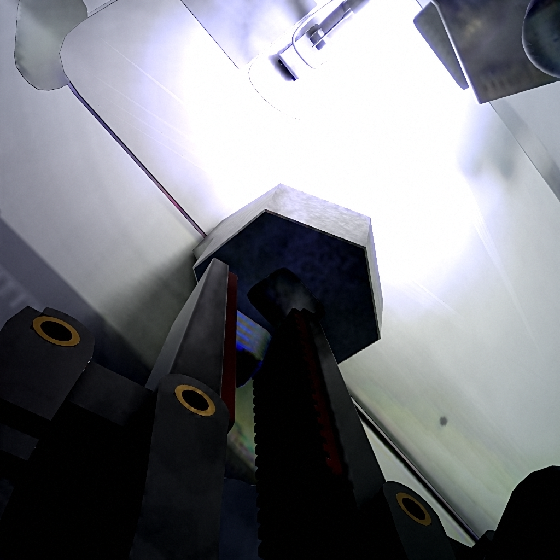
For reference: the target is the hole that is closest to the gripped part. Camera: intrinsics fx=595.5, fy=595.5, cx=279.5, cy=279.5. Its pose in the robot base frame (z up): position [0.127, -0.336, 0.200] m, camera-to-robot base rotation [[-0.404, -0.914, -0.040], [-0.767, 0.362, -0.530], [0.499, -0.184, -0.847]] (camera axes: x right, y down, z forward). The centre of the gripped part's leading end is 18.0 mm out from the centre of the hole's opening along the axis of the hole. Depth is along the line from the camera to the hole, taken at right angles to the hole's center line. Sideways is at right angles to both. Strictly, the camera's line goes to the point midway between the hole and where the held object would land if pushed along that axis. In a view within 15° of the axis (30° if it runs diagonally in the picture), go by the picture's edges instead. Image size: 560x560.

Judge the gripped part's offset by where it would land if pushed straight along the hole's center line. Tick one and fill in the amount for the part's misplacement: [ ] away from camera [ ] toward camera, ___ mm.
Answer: Away from camera, 3.7 mm

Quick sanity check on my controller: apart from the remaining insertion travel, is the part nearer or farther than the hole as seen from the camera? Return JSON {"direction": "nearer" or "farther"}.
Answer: {"direction": "farther"}

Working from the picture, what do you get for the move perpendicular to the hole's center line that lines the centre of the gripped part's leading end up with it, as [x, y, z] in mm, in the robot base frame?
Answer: [-4.6, -6.5, 6.4]

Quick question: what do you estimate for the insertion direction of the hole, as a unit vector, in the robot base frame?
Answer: [0.30, -0.77, -0.57]

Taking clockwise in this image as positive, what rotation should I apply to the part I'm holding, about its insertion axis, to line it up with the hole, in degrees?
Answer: +14°

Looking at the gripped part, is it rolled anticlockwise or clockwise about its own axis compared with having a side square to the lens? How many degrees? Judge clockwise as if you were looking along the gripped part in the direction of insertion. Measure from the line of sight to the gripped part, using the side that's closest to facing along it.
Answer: 11° clockwise

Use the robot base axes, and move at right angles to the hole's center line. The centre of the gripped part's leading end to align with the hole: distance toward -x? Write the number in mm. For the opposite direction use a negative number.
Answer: 4.6

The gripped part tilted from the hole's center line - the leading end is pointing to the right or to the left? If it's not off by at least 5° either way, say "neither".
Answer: neither

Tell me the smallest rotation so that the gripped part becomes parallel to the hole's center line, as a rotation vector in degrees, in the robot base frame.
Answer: [1, 1, 0]

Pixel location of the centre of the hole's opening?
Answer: (286, 303)

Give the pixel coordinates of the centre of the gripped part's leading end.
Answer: (238, 332)

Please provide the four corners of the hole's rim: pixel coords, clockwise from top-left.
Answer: (242, 294), (284, 263), (330, 313), (287, 342)

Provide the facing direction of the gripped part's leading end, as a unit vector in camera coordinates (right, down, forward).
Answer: [0.20, -0.46, 0.86]

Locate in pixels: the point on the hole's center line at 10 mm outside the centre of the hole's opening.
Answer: (279, 320)

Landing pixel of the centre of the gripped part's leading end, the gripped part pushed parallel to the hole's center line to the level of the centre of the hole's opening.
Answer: (253, 301)
